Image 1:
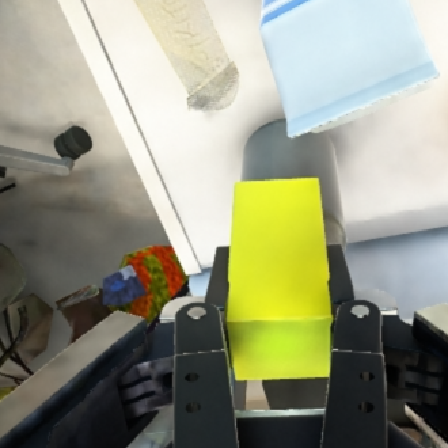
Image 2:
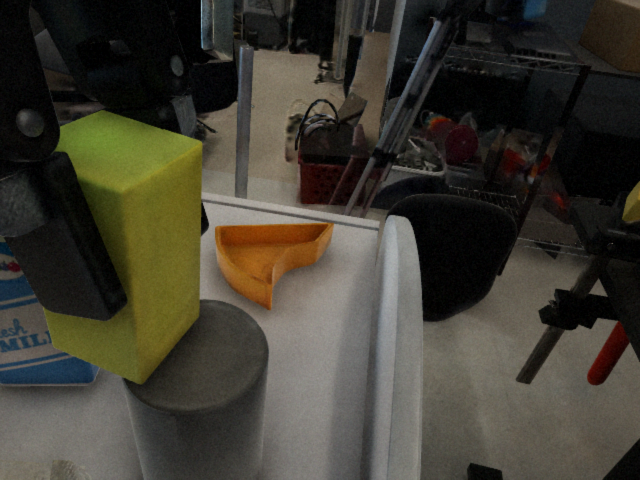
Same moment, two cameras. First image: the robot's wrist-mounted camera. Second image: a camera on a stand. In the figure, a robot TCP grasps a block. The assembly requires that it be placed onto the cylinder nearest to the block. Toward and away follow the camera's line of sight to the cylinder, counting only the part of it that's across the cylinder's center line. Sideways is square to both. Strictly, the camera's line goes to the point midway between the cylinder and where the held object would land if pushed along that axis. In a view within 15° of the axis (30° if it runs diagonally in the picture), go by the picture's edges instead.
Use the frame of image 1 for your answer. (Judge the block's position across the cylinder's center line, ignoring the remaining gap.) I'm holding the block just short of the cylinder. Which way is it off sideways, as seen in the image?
Left.
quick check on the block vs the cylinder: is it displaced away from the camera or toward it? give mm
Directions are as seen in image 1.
toward the camera, 19 mm
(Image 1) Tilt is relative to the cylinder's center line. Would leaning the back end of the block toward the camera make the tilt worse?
No
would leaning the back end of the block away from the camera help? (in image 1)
no
